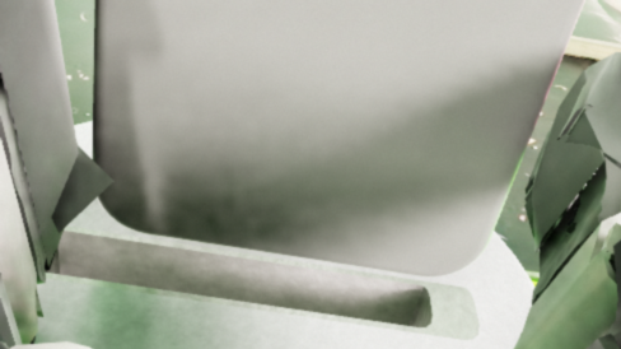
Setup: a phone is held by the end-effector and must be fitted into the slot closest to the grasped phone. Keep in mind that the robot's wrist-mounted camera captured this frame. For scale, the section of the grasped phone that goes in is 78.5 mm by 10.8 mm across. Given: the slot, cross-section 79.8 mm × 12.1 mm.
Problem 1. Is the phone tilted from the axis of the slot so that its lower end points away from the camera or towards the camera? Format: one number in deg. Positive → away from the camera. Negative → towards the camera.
-6

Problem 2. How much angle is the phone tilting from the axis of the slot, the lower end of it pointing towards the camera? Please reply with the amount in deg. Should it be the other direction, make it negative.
6

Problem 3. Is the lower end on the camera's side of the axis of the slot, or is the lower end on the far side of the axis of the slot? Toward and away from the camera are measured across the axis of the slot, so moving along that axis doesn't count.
far side

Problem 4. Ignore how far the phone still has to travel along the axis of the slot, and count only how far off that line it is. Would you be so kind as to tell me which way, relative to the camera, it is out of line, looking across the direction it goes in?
Away from the camera

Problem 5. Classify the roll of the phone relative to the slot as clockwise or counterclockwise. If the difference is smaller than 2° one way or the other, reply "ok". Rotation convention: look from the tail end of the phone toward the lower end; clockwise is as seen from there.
ok

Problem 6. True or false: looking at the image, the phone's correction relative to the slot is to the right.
False

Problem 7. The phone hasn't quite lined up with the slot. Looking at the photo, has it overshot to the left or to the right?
It has overshot to the right.
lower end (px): (288, 246)
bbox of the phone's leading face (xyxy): [125, 211, 444, 281]
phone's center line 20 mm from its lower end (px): (306, 162)
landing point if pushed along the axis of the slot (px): (285, 264)
